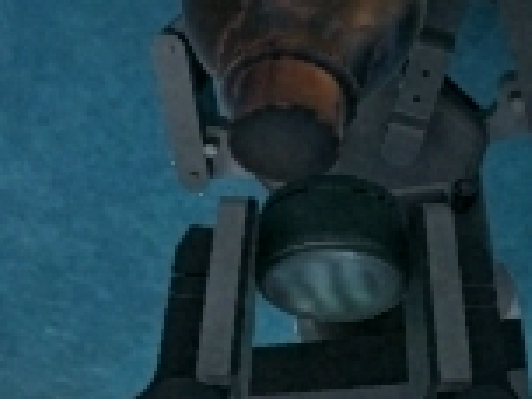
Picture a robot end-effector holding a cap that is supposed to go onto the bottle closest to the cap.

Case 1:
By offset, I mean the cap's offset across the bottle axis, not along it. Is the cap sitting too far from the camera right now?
No
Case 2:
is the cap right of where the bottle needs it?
yes
